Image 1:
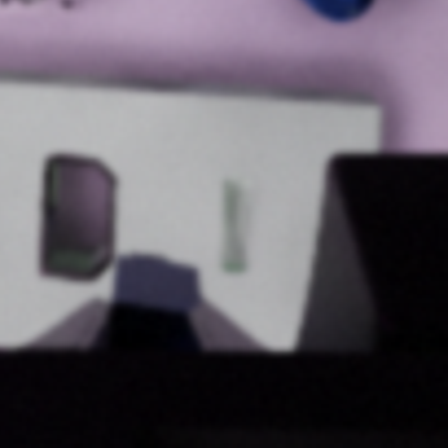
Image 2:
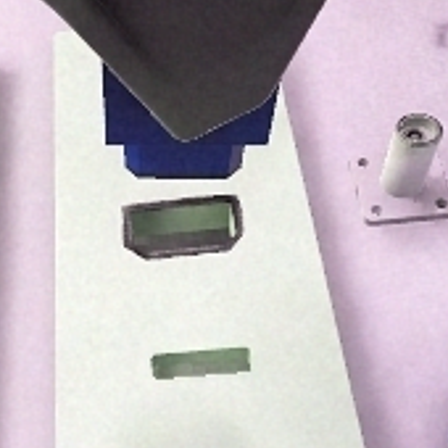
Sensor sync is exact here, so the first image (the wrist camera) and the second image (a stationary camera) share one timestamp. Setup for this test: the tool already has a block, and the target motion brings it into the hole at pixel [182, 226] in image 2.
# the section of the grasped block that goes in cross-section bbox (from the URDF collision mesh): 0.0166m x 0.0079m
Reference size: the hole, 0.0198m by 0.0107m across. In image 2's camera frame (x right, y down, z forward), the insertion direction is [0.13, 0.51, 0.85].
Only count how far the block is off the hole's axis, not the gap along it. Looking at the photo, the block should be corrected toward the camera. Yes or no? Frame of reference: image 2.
No
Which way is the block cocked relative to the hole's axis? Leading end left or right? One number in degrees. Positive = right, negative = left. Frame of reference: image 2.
-4
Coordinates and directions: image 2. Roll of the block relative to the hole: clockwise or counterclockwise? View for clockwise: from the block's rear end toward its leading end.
clockwise
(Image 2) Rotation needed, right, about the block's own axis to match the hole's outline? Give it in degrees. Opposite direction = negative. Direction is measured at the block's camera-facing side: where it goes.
5
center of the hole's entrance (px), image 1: (78, 218)
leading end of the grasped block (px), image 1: (148, 311)
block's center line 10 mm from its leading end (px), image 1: (148, 339)
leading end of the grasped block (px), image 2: (182, 158)
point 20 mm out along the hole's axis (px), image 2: (179, 154)
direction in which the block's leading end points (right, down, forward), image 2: [0.06, 0.52, 0.85]
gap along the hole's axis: 33.9 mm
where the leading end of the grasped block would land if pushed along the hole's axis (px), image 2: (187, 286)
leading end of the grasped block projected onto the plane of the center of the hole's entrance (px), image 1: (151, 225)
